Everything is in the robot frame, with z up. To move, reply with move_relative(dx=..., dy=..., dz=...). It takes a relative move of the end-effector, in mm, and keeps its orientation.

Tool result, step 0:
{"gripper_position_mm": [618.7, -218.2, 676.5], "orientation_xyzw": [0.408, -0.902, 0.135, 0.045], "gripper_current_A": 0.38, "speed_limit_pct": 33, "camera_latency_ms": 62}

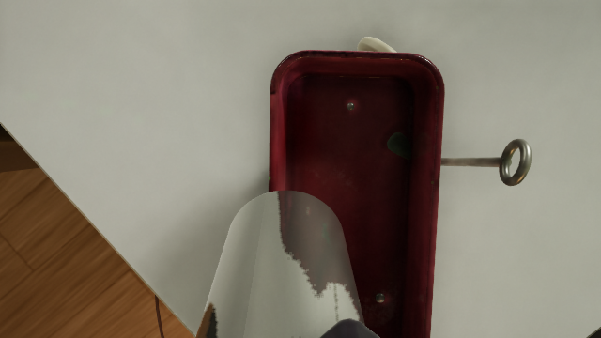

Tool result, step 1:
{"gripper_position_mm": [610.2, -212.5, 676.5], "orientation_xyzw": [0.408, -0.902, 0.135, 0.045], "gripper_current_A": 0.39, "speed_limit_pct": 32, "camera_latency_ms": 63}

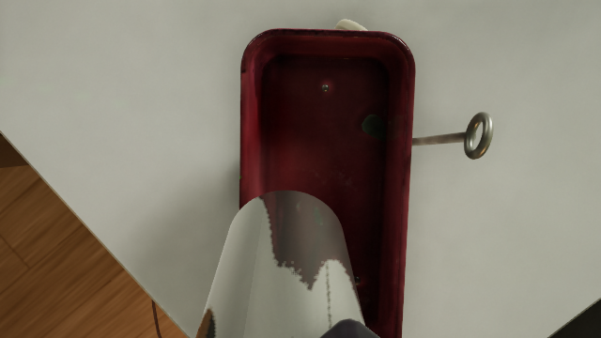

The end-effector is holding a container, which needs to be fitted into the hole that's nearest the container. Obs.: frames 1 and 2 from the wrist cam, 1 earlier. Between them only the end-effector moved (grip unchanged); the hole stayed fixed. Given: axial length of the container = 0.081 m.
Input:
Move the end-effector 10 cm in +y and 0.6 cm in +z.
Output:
move_relative(dx=0.0, dy=100.0, dz=6.0)
